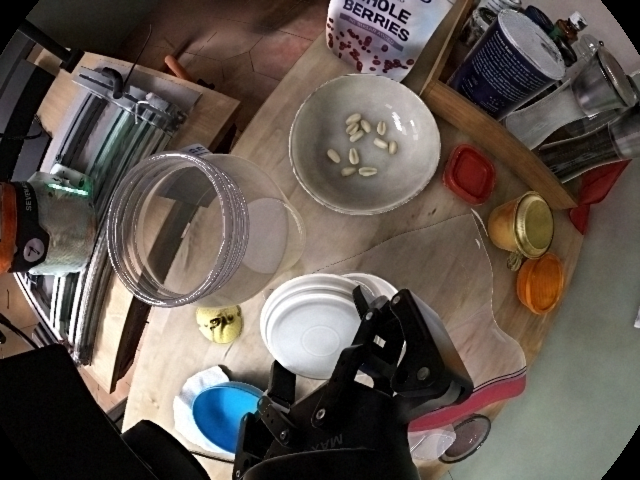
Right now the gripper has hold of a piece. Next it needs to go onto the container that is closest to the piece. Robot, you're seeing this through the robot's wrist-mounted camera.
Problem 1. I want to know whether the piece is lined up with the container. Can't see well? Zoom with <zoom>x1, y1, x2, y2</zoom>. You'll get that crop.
<zoom>210, 150, 540, 480</zoom>
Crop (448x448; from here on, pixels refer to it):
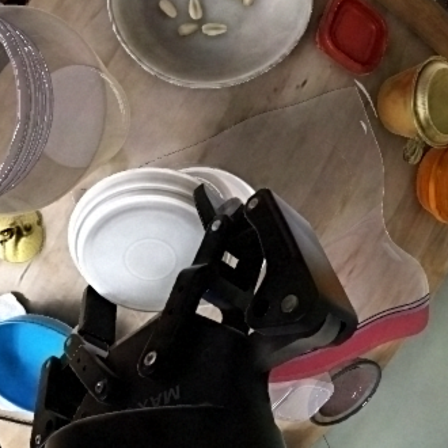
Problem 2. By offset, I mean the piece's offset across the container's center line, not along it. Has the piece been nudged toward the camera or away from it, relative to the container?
Toward it
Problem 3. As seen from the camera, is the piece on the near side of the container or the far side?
near
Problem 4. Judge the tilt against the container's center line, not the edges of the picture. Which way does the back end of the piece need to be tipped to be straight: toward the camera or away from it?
The back end needs to be tipped toward the camera.
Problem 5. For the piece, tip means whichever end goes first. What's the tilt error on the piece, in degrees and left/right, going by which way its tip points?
4° right
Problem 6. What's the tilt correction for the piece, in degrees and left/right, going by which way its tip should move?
4° left
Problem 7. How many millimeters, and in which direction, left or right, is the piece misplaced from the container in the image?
28 mm, left
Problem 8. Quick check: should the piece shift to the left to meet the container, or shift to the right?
It should shift to the right.
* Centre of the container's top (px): (199, 242)
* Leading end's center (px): (152, 247)
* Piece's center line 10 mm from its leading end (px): (151, 257)
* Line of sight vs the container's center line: 21°
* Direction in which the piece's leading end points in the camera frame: [0.04, -0.21, 0.98]
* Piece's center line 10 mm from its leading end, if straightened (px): (152, 253)
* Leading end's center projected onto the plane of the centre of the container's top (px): (152, 240)
